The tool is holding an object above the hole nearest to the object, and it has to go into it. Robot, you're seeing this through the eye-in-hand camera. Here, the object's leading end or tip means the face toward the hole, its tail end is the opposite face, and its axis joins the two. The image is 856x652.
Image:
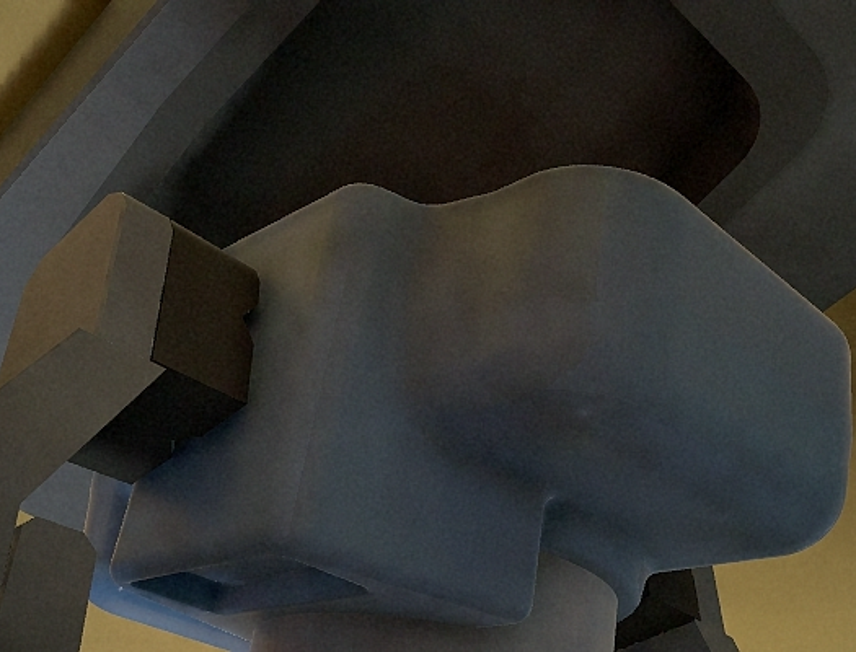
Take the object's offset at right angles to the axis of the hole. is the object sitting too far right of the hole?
yes
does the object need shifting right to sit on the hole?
no
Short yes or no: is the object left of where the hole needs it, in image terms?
No
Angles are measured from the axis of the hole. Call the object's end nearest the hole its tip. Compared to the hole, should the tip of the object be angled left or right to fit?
Left.
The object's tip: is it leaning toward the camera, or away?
toward
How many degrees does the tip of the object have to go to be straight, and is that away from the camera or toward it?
21°, away from the camera
